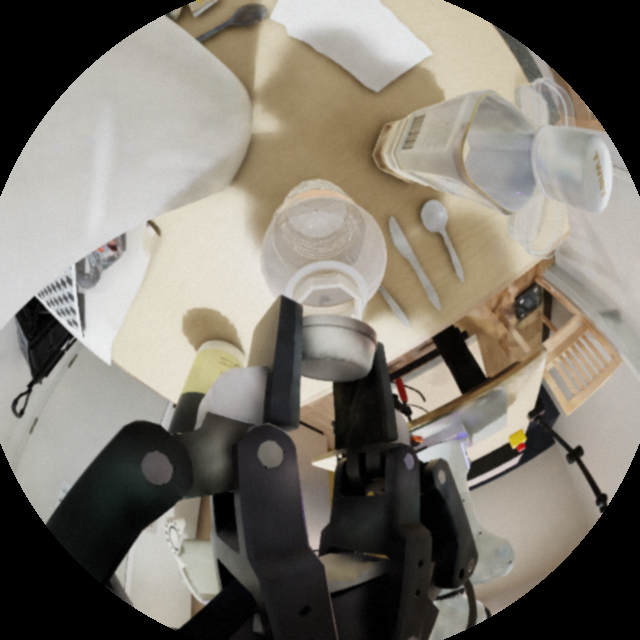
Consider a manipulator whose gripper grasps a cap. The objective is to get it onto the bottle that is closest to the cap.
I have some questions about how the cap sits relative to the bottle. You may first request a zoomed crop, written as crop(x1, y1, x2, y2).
crop(240, 190, 420, 370)
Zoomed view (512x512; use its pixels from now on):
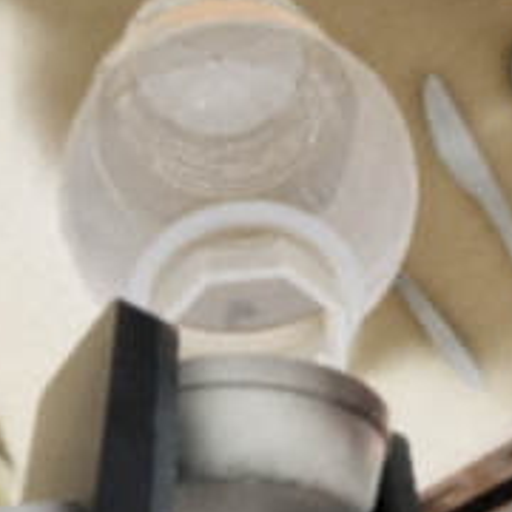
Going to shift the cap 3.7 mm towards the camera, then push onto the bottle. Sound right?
No. Tilt the cap's back end 11° right and 22° towards the camera, pivoting on its leading end. Then make that move, and slide it straight on.
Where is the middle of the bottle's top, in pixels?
(252, 352)
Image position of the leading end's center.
(258, 419)
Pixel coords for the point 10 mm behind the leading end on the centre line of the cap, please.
(249, 503)
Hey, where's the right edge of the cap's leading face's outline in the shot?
(390, 427)
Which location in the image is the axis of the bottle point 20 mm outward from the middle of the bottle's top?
(266, 474)
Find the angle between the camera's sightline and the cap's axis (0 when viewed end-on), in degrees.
64°
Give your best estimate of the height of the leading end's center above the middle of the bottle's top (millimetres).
7.8 mm
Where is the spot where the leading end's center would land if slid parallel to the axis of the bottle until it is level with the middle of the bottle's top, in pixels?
(253, 377)
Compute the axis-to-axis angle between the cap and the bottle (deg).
25°
